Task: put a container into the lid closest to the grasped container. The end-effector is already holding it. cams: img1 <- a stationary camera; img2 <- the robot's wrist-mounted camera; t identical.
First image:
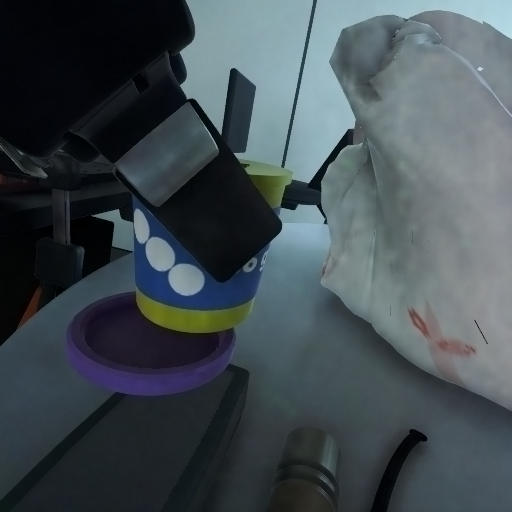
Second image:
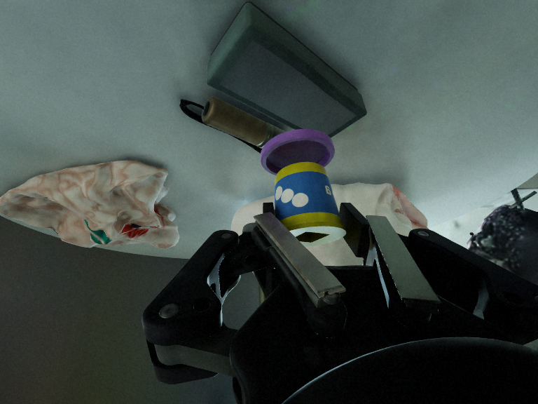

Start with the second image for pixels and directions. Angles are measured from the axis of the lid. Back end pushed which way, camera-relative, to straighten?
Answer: Away from the camera.
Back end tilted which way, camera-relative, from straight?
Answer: Toward the camera.
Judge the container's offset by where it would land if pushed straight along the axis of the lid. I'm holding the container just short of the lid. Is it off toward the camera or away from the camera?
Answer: It's off away from the camera.
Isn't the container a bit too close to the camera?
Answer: No
